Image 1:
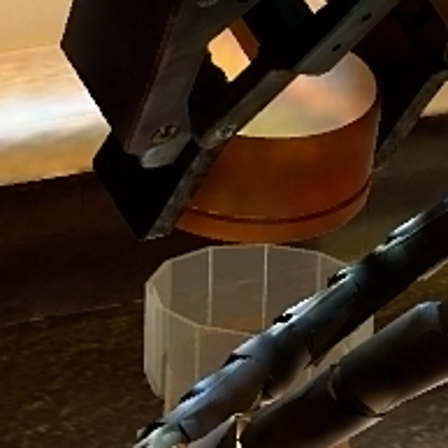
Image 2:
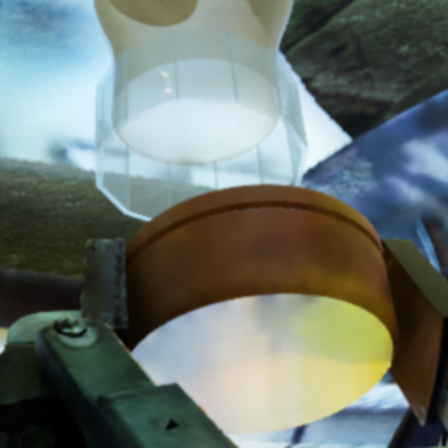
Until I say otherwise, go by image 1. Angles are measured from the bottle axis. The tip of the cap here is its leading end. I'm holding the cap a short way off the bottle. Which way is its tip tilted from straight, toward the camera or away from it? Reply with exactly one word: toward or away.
away
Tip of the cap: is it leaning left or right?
Left.
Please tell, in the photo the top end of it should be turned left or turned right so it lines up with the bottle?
left
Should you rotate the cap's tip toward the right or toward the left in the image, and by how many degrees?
Toward the right, 6°
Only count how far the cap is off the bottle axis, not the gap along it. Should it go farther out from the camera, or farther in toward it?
Farther out from the camera, 7 mm.
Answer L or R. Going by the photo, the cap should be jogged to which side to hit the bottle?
R
